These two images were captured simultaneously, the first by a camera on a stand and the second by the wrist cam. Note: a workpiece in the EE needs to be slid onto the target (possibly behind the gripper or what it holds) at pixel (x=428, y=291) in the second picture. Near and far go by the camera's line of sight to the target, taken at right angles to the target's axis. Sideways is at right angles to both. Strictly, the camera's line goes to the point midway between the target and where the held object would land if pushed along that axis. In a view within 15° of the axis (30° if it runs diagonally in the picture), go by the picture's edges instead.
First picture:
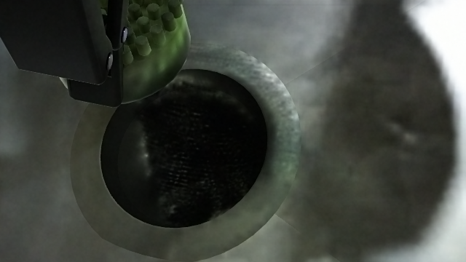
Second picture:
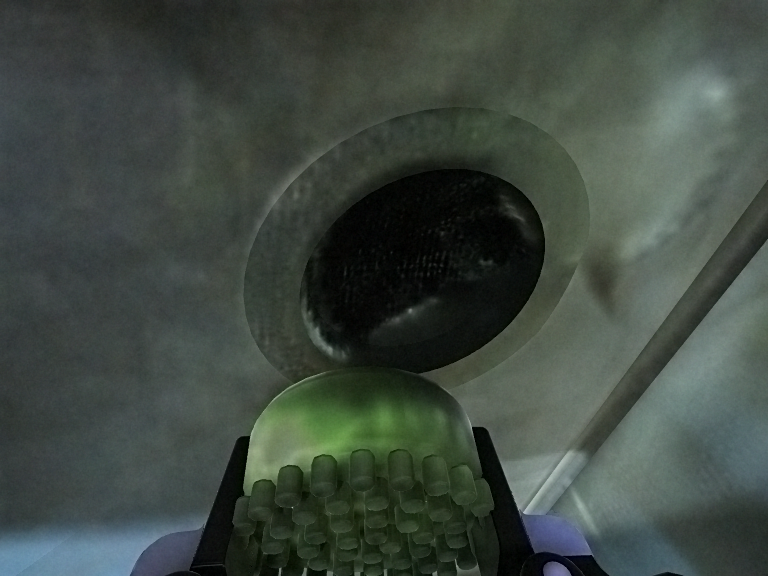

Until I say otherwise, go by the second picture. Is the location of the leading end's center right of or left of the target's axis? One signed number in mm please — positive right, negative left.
-34.9
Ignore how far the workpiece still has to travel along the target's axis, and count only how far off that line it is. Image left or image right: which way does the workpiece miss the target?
Image left
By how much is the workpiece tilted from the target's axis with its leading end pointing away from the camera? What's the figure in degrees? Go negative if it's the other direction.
4
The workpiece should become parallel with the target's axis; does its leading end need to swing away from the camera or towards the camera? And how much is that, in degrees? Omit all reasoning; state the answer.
4° towards
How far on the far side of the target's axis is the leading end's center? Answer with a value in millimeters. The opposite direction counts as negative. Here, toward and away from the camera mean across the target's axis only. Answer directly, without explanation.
14.1
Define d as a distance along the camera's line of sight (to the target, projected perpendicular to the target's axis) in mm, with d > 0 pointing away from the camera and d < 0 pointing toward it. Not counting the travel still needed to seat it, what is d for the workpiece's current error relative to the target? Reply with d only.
14.1
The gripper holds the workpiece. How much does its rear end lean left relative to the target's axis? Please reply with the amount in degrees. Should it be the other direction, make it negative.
10
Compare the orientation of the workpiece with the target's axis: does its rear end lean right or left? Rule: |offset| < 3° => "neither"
left
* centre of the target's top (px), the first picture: [181, 142]
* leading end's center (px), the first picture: [126, 56]
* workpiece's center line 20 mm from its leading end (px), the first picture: [113, 24]
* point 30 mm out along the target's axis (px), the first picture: [163, 115]
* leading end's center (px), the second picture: [362, 431]
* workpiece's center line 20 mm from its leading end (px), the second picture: [365, 499]
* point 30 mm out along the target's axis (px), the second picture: [465, 358]
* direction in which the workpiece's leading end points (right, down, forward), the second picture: [-0.08, -0.60, 0.79]
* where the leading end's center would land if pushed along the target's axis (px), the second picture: [343, 355]
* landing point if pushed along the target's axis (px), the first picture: [148, 88]
